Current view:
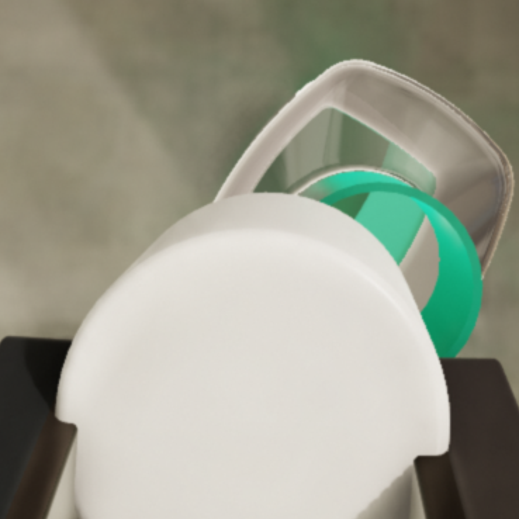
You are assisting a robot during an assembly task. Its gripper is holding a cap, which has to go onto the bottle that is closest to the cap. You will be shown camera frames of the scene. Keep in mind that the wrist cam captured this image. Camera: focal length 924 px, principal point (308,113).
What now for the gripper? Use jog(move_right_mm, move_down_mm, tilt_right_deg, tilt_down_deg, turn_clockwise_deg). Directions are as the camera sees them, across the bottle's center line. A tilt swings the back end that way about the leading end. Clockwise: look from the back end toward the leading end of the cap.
jog(11.0, -1.0, 4, -1, 0)
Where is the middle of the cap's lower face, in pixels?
(267,343)
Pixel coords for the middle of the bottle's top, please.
(378,287)
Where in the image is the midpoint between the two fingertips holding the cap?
(251,456)
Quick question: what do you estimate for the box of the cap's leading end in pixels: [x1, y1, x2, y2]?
[116, 192, 418, 492]
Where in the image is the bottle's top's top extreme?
(378,181)
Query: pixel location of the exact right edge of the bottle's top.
(483,286)
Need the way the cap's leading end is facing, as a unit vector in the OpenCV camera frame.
[0.01, -0.03, 1.00]
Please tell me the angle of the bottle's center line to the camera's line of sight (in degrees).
13.5
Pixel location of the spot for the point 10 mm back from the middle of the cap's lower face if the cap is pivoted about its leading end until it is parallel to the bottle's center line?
(270,381)
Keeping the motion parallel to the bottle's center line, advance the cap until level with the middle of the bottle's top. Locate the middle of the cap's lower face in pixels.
(263,299)
